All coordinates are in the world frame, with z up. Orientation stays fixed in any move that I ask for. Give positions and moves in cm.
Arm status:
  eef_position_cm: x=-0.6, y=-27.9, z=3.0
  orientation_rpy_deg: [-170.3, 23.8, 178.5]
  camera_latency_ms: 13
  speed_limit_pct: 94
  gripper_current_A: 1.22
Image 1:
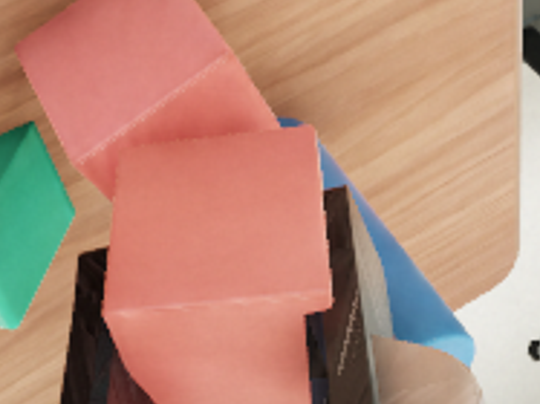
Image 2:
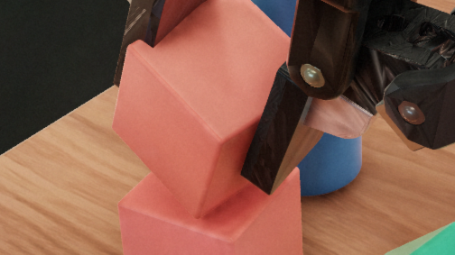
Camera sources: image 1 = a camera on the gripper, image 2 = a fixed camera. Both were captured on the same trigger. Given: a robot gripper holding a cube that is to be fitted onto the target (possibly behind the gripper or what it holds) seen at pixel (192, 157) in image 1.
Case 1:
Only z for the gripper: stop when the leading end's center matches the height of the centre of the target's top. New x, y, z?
x=-0.6, y=-27.9, z=2.0

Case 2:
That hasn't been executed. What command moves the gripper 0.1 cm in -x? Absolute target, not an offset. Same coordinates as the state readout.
x=-0.7, y=-27.9, z=3.0
